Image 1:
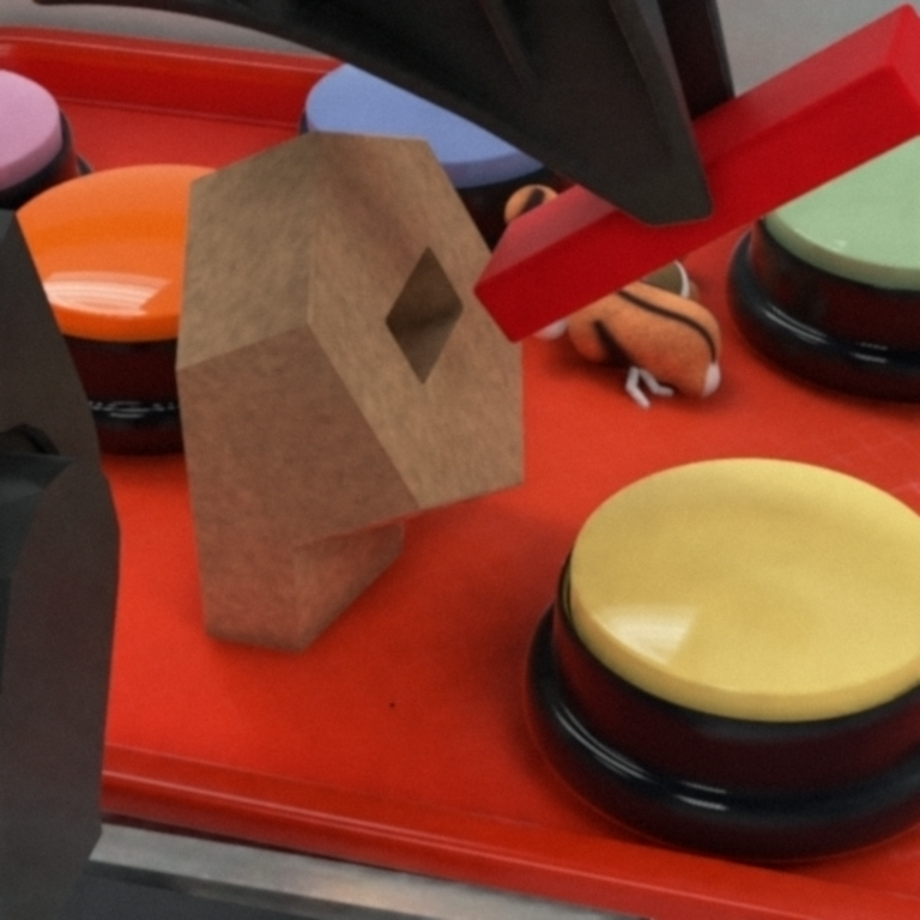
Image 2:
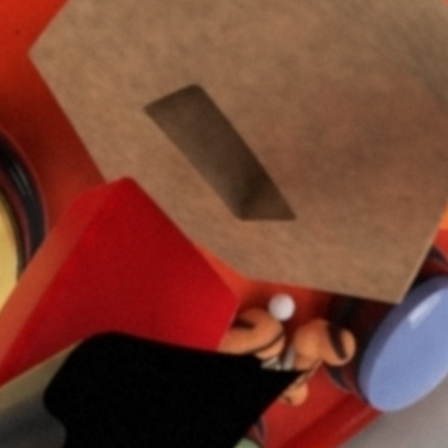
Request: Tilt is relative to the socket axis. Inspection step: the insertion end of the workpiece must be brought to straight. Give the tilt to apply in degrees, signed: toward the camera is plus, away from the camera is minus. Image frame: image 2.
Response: 7.5°
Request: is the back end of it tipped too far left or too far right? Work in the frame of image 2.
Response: right
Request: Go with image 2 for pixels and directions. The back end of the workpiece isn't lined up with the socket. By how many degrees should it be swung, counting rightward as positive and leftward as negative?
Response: -3.9°
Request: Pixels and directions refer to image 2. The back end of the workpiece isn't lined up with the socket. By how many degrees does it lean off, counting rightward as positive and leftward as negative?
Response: +3.9°
